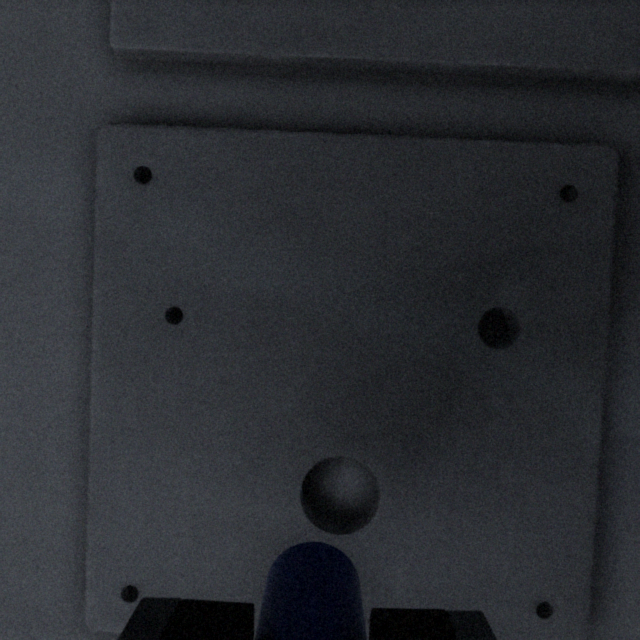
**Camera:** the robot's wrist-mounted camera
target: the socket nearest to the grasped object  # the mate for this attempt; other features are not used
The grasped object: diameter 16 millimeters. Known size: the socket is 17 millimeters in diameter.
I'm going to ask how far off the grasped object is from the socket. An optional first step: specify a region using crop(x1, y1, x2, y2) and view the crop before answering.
crop(190, 340, 490, 640)
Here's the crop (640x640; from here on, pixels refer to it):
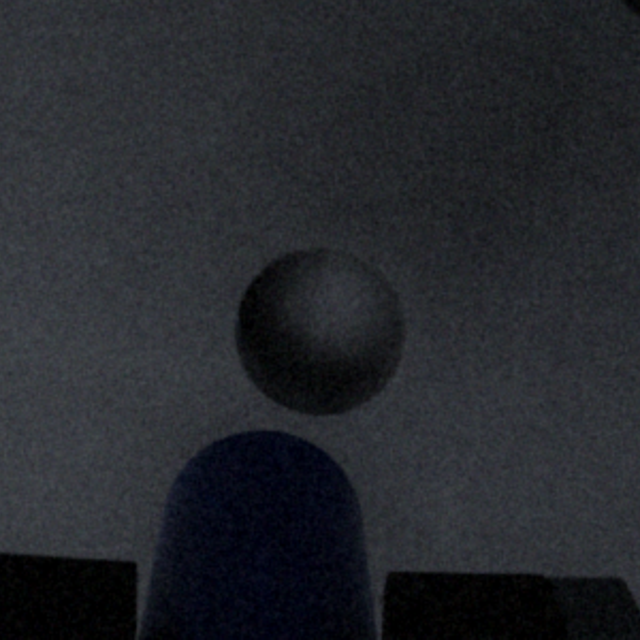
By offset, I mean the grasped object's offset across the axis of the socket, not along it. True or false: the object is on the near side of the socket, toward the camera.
False
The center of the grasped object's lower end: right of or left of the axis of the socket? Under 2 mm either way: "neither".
Left
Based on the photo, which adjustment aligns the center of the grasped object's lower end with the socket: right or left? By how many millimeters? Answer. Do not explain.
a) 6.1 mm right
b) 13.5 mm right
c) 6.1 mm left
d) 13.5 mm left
a
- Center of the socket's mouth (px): (321, 331)
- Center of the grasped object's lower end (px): (262, 526)
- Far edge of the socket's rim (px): (325, 415)
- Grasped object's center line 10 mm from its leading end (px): (260, 590)
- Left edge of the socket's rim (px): (236, 335)
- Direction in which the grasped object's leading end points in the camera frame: [0.00, -0.05, 1.00]
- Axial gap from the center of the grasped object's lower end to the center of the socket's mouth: 29.3 mm
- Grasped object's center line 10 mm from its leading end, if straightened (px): (261, 591)
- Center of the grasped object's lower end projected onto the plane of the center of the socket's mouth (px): (264, 391)
